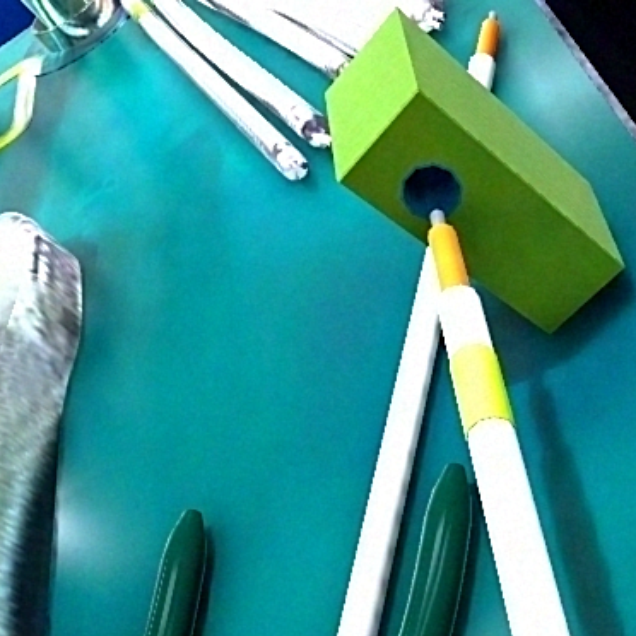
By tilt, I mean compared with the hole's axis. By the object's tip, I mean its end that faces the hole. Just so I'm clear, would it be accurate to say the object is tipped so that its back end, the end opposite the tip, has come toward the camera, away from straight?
No
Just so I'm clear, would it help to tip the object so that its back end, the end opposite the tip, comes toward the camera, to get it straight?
Yes
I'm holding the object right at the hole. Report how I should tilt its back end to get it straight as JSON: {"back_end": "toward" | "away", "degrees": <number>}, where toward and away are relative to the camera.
{"back_end": "toward", "degrees": 4}
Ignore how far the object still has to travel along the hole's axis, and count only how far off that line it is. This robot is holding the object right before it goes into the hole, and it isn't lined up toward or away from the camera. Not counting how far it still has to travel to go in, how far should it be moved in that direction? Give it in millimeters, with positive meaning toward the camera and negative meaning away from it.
+4 mm
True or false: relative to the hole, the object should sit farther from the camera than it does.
False
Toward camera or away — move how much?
4 mm toward the camera.
